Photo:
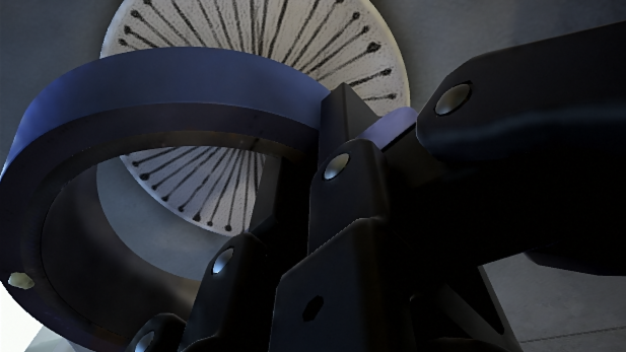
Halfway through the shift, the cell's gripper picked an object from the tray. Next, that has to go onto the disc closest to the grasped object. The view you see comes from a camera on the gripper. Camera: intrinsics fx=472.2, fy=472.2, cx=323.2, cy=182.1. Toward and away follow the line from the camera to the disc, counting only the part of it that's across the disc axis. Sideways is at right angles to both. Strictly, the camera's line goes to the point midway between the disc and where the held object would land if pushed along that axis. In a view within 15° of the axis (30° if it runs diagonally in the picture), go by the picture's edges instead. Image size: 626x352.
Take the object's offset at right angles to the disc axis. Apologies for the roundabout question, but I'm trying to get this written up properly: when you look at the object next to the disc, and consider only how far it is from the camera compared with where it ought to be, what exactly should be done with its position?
Move it closer to the camera
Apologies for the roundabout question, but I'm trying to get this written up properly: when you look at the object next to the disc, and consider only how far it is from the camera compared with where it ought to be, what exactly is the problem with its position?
It's too far from the camera
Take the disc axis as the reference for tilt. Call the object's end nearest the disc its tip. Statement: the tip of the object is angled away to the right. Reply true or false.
false
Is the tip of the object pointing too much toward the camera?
Yes
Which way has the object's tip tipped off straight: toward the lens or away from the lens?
Toward the lens, by 5°.
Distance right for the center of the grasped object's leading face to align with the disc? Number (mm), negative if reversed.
3
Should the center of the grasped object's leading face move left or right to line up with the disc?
right
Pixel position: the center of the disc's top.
x=253, y=117
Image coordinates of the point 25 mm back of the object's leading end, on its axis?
x=202, y=269
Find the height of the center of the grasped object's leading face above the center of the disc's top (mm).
34 mm
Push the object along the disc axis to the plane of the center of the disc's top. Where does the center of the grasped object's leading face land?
x=231, y=149
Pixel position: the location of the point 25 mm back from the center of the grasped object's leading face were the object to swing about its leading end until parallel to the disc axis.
x=181, y=256
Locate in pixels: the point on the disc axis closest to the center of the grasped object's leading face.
x=233, y=165
